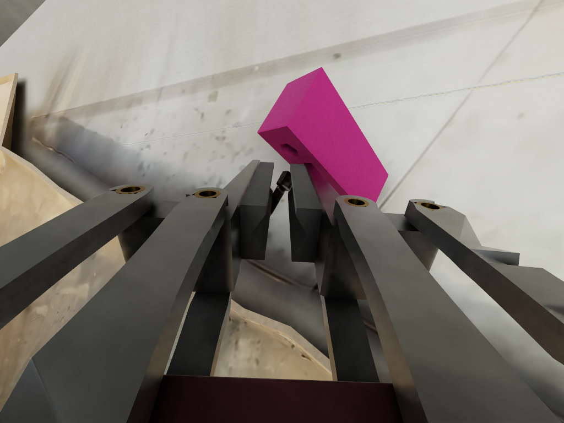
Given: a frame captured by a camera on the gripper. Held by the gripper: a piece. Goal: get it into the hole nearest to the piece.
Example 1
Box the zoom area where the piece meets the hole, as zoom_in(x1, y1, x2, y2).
zoom_in(240, 110, 360, 230)
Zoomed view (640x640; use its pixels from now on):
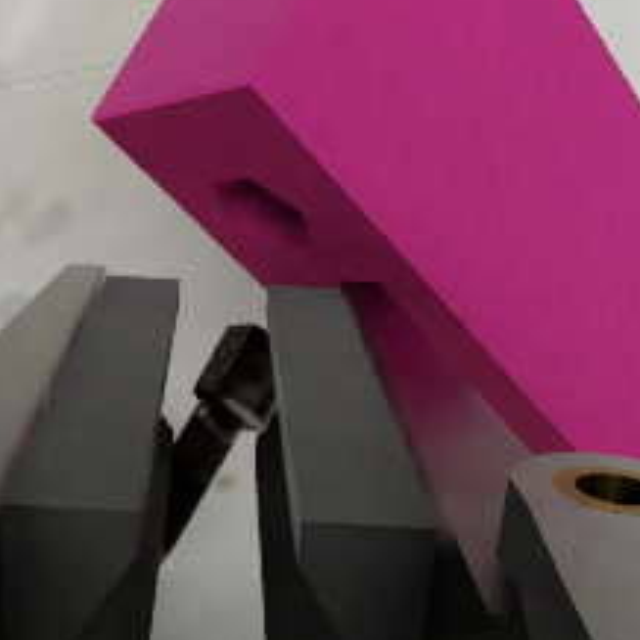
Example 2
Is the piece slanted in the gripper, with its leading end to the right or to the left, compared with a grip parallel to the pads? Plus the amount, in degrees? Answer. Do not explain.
right, 25°
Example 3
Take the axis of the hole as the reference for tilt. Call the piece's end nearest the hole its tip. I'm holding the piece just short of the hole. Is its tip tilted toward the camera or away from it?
Away from the camera.
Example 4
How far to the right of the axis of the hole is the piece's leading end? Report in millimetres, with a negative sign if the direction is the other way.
7.0
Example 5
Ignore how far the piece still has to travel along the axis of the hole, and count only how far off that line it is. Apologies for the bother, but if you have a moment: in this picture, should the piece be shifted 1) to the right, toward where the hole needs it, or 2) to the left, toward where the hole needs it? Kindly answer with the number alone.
2
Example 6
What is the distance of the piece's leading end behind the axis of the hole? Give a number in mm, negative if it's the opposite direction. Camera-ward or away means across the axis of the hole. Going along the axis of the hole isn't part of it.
1.4
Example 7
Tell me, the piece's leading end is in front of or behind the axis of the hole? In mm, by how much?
behind, 1.4 mm
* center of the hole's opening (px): [263, 215]
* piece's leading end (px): [264, 345]
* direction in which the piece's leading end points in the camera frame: [0.46, -0.86, 0.23]
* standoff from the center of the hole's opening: 12.2 mm
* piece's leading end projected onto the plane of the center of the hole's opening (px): [316, 253]
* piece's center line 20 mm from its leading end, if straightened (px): [175, 503]
